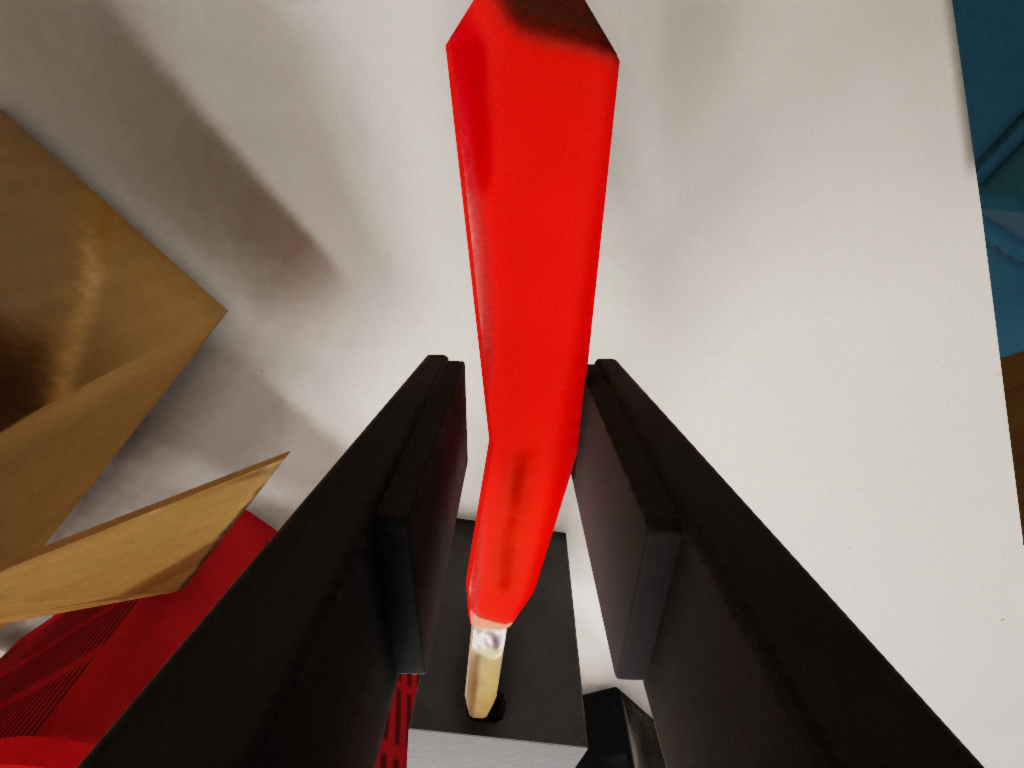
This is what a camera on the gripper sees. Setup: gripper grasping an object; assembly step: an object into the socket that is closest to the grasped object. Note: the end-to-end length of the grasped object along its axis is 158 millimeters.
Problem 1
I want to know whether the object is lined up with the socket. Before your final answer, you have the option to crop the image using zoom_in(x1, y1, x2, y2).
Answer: zoom_in(400, 628, 540, 768)
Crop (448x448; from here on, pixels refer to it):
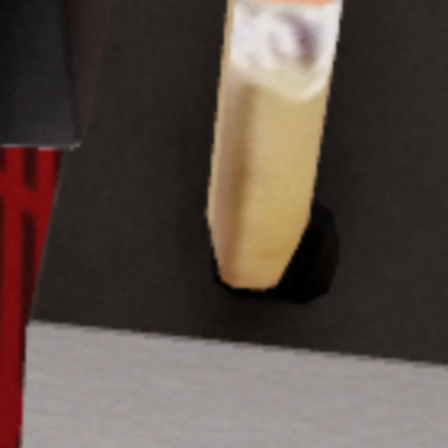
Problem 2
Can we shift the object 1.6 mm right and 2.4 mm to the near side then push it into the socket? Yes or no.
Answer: No. That move goes the wrong way. Tilt the object's tail end 5.3 degrees right and 5.9 degrees to the near side, pivoting on its leading end. Move the object 1.6 mm right and 2.4 mm to the far side. Then guide it straight in.
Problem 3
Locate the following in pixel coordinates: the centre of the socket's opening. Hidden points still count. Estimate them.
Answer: (274, 245)
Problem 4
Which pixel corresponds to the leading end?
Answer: (251, 263)
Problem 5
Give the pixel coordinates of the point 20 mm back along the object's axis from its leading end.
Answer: (264, 129)
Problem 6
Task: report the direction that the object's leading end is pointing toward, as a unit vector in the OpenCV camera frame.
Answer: [-0.09, 0.91, 0.40]
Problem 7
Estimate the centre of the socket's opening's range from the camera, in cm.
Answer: 15.1 cm
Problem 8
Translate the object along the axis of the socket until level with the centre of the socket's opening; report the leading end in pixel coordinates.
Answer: (250, 268)
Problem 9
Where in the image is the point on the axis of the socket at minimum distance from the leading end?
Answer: (276, 240)
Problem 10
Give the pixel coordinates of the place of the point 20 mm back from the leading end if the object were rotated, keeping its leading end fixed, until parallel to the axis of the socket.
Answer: (278, 163)
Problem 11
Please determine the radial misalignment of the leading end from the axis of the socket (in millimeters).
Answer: 2.9
